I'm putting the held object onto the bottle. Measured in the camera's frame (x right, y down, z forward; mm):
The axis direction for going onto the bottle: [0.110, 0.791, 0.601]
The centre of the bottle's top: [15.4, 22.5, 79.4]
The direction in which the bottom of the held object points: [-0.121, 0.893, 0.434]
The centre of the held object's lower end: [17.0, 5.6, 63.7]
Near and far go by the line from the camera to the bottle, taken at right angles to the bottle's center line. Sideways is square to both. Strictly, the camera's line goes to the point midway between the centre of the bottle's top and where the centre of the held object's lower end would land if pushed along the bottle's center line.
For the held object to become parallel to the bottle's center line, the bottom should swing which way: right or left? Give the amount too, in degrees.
right, 11°

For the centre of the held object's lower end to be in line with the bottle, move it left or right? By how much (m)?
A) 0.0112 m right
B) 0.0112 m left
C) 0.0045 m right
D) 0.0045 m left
D

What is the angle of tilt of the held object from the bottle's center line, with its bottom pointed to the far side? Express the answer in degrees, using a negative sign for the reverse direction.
-14

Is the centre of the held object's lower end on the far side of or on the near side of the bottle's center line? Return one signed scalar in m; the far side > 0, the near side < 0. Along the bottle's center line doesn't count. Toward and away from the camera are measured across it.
-0.0014
